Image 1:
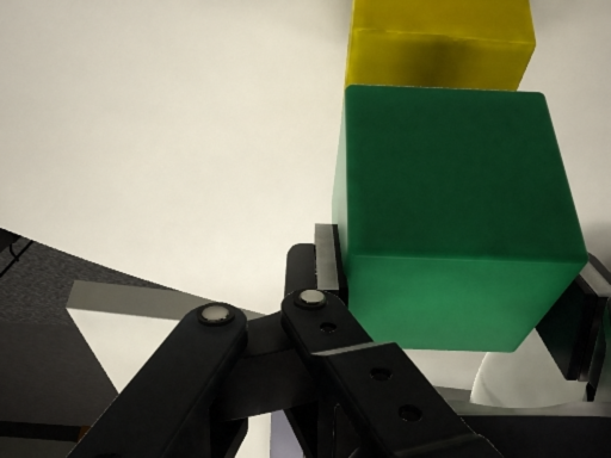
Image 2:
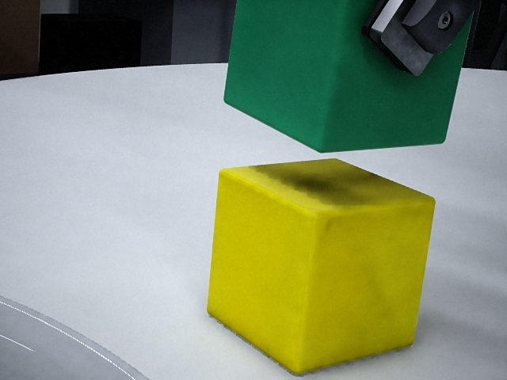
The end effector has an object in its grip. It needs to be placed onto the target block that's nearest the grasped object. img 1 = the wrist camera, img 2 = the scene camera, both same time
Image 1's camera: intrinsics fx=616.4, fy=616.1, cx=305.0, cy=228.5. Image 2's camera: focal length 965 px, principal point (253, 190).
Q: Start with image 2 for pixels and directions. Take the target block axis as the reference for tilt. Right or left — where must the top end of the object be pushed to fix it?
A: It must be pushed to the left.
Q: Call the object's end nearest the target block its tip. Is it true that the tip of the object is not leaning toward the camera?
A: Yes
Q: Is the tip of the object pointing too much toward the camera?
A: No
